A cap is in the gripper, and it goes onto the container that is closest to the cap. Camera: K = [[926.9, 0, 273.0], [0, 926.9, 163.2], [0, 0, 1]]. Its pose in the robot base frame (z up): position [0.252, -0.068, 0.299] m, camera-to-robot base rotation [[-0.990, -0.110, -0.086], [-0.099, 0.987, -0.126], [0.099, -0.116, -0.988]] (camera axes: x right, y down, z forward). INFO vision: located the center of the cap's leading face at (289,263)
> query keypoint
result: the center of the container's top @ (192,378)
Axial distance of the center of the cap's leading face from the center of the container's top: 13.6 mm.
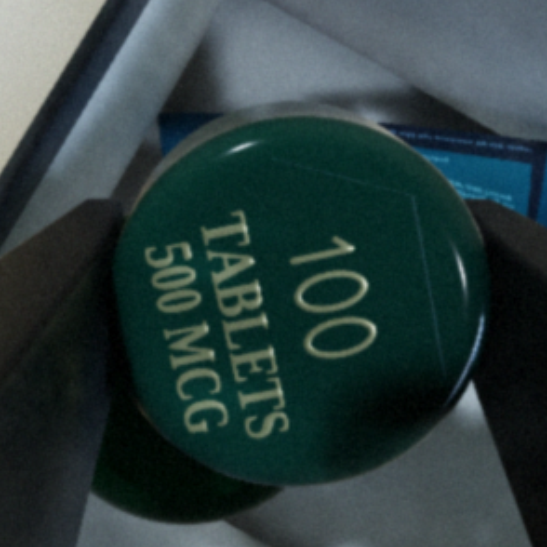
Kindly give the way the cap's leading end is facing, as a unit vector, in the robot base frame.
[-0.01, -0.30, -0.95]
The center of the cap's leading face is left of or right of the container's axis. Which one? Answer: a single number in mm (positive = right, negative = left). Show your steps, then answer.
Leading end at (289,263), container at (192,378)
Gap along the axis ≈ 13.6 mm
Pushed straight on, it lands at (277,264)
Its miss has a component of 84.9 px right
Scale that way ≈ 7.52 px/mm
Offset = 84.9 / 7.52 = 11.3 mm
Answer: 11.3
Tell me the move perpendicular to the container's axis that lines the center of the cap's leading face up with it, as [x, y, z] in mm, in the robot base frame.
[9.8, 15.9, 0.0]
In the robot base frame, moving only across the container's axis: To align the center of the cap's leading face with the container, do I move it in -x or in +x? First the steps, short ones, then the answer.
Move right ≈ -11.3 mm, along [-1.00, -0.10, 0.00]
Move down in the image ≈ 14.9 mm, along [-0.10, 1.00, 0.00]
x: -11.3 × -1.0 + 14.9 × -0.1 = 9.8 mm
Answer: +x
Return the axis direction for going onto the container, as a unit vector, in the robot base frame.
[0.00, 0.00, -1.00]
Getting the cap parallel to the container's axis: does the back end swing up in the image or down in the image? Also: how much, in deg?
17° up
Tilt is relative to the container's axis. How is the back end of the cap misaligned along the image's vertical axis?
Tilted down
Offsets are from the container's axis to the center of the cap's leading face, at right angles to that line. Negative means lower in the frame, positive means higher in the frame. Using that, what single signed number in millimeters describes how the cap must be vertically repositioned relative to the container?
-14.9 mm
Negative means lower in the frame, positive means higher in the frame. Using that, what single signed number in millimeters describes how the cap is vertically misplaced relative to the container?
+14.9 mm
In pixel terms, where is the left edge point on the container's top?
(71,379)
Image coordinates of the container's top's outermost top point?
(193,258)
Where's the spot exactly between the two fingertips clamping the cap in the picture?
(278,240)
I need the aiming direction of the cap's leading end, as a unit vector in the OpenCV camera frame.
[-0.06, -0.18, 0.98]
